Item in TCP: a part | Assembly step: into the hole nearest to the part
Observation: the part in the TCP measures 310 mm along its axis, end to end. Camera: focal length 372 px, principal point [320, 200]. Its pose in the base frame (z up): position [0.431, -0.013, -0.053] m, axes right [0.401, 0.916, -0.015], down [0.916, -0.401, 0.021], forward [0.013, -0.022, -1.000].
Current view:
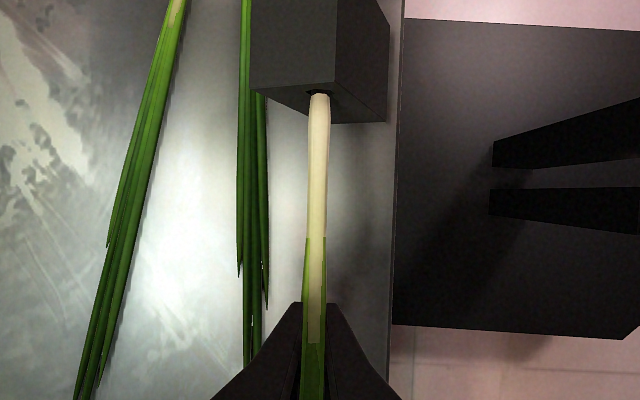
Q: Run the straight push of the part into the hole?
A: Not yet. Tilt the part's tail end 11 deg further from the camera, pivoting on its leading end. Then guide it straight in.
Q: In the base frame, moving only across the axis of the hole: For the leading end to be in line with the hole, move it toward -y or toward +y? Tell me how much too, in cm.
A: 0.0 cm
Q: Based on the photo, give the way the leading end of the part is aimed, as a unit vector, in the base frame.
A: [-0.89, 0.42, -0.19]
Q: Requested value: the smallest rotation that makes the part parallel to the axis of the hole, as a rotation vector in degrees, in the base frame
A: [5, 10, -1]
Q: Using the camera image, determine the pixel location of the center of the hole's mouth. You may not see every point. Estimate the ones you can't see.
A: [320, 92]
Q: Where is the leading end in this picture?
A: [320, 93]
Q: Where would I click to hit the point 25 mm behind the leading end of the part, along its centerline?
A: [318, 168]
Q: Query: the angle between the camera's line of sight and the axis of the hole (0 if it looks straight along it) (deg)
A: 75 deg
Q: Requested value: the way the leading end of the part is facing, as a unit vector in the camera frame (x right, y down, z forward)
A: [0.03, -0.99, 0.17]
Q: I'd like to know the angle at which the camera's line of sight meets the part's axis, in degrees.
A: 64 deg
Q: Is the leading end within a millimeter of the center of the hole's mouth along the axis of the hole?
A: yes
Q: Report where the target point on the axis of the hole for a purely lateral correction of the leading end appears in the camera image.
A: [320, 93]
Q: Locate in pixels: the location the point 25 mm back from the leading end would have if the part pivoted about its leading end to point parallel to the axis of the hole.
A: [317, 170]
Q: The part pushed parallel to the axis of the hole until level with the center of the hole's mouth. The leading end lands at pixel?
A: [320, 92]
